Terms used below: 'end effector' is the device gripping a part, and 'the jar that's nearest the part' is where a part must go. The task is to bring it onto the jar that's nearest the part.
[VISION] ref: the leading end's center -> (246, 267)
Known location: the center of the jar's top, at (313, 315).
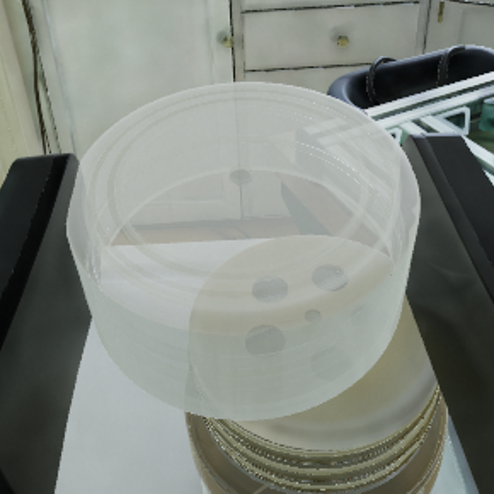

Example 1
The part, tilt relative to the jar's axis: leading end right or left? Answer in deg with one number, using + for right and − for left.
-1
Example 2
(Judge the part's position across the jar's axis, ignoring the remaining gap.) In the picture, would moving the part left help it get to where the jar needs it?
No
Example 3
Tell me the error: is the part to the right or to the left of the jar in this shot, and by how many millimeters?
To the left, 9.8 millimeters
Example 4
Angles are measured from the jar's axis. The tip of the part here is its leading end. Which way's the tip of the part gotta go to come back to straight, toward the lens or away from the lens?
Toward
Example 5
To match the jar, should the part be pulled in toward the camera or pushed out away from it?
Pushed out
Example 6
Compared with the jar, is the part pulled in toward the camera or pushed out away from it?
Pulled in
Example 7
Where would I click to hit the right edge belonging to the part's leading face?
(400, 266)
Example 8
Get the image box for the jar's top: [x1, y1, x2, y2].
[188, 232, 445, 433]
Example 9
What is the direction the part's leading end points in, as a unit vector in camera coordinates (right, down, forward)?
[0.03, 0.80, 0.60]
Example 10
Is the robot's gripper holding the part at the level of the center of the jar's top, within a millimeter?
No
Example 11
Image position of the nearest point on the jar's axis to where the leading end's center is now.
(313, 254)
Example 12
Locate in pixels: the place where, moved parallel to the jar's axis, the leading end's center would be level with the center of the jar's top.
(250, 328)
